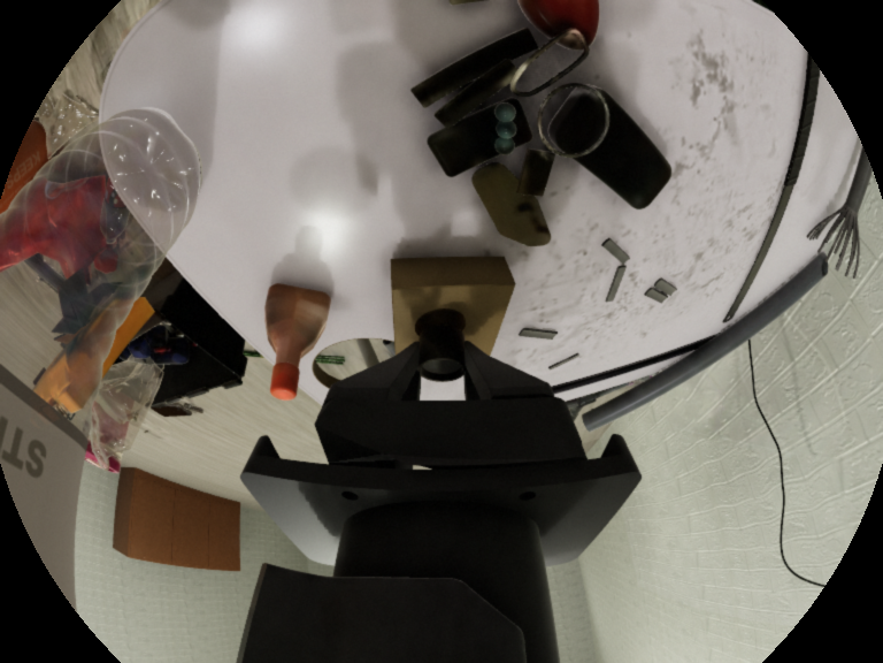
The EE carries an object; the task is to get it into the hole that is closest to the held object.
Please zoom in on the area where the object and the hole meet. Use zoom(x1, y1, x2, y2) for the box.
zoom(390, 260, 510, 380)
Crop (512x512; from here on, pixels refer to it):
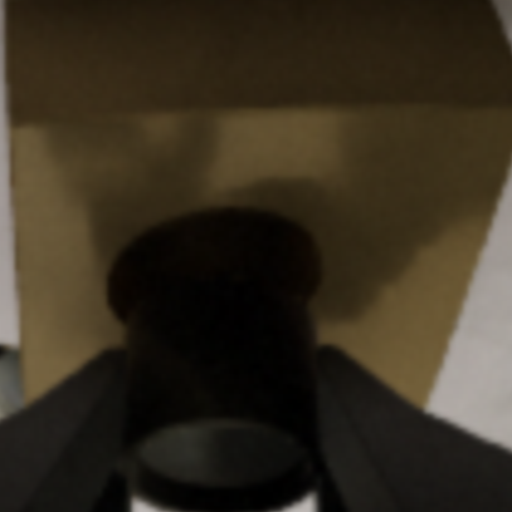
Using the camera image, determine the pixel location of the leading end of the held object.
(221, 335)
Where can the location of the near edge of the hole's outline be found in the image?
(203, 209)
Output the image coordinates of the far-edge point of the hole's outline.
(225, 344)
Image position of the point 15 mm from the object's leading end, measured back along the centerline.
(222, 442)
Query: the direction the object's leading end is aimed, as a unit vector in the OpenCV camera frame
[0.00, -0.81, 0.59]
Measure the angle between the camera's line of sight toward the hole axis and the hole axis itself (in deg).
52 deg
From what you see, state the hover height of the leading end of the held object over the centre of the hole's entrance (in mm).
2.5 mm
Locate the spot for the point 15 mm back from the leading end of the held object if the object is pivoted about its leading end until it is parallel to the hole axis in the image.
(238, 440)
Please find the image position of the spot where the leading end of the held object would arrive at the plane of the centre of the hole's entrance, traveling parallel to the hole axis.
(218, 318)
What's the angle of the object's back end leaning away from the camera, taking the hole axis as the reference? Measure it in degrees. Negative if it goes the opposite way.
0
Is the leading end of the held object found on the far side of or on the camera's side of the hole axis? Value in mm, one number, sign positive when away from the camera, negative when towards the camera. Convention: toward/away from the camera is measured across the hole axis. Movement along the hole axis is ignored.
7.5
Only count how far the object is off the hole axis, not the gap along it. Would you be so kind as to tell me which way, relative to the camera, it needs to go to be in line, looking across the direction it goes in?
Toward the camera
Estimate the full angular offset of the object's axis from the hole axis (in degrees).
8 deg
